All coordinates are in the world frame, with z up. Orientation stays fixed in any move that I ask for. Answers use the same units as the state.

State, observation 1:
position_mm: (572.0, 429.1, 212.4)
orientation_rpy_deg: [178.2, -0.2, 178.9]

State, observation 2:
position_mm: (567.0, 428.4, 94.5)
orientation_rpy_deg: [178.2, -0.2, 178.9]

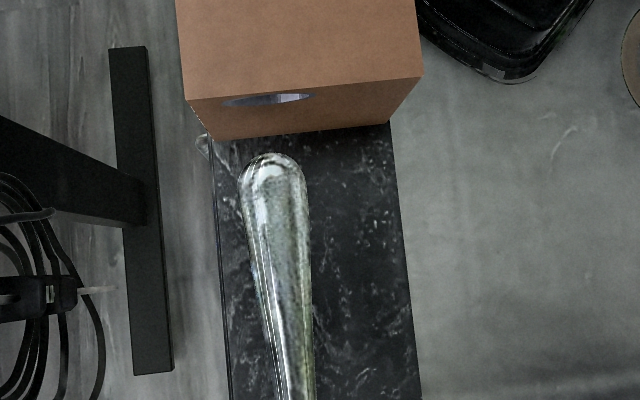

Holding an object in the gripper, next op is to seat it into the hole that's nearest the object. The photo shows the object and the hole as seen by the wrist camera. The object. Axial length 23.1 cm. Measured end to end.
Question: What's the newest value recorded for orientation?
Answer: [178.2, -0.2, 178.9]

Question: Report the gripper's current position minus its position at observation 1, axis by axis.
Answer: (-5.0, -0.7, -117.9)

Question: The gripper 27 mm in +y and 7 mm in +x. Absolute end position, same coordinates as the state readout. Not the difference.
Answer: (574.0, 455.4, 94.5)
